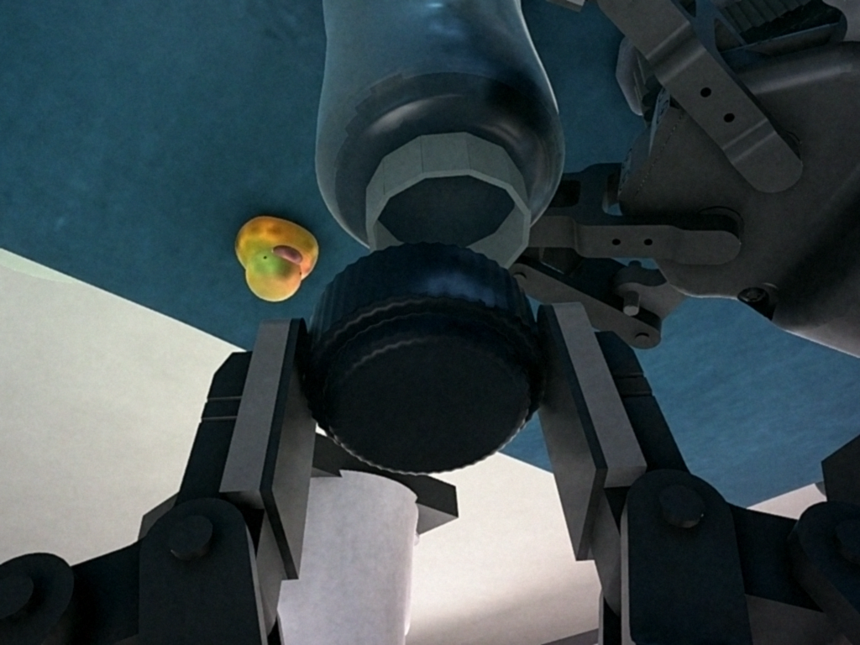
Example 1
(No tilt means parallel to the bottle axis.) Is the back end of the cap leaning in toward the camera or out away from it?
toward
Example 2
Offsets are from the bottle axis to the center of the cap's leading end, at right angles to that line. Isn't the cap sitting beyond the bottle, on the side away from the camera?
No
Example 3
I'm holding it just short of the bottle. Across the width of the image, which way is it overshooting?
To the left.
